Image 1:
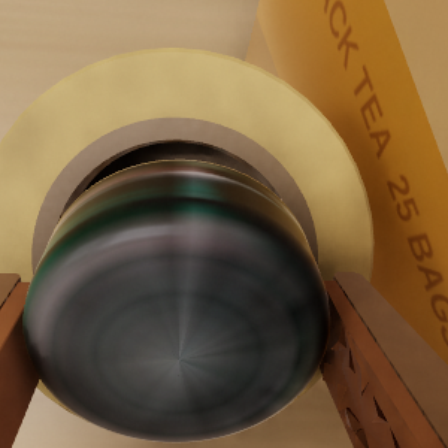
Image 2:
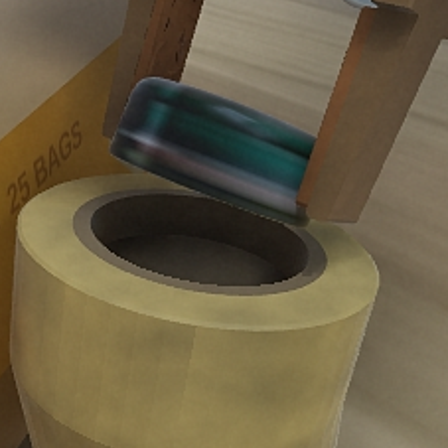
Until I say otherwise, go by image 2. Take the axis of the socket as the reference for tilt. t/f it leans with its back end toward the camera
false
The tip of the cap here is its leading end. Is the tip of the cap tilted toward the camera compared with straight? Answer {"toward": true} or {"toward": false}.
{"toward": true}
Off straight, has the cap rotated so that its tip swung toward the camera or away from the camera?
Toward the camera
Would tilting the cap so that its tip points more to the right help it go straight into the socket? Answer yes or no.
yes
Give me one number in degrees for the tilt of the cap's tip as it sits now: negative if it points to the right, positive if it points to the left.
+11°
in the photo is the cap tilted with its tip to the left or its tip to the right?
left
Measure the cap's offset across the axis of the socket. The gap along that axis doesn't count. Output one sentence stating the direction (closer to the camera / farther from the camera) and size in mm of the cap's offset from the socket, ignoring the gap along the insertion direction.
The cap is 0.8 mm farther from the camera.
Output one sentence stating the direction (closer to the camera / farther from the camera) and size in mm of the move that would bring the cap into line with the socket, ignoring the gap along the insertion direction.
Move it 0.8 mm closer to the camera.
